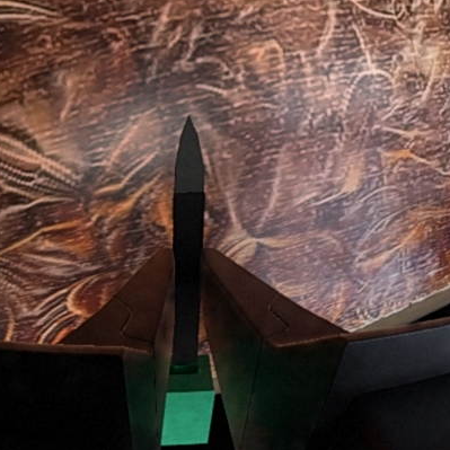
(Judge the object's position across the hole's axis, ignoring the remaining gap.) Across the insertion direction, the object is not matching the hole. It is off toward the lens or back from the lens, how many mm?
Back from the lens, 3 mm.

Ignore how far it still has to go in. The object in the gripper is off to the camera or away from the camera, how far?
Away from the camera, 3 mm.

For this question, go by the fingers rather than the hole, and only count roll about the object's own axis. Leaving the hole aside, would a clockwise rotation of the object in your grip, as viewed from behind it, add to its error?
No

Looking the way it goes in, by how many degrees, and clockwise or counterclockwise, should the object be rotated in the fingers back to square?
It should be rotated 9.1° clockwise back to square.

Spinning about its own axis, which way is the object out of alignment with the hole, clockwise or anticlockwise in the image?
It's out anticlockwise.

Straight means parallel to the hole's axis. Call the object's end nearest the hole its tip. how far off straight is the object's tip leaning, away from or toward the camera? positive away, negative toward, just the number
-8.3°

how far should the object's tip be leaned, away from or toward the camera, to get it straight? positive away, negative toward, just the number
+8.3°
